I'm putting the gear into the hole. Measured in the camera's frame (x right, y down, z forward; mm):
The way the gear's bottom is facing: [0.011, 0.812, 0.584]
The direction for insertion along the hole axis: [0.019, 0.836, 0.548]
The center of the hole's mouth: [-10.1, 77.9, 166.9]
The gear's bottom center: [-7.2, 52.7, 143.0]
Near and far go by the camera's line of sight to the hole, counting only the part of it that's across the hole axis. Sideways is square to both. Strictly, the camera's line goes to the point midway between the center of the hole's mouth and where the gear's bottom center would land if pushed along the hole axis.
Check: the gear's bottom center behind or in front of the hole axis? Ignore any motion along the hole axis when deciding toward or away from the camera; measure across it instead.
In front
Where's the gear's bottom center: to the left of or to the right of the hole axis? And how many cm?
Right, 0.27 cm
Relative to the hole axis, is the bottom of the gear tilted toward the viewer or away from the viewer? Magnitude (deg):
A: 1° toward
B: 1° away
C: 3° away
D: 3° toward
C
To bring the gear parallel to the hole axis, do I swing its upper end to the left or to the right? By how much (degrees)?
0°
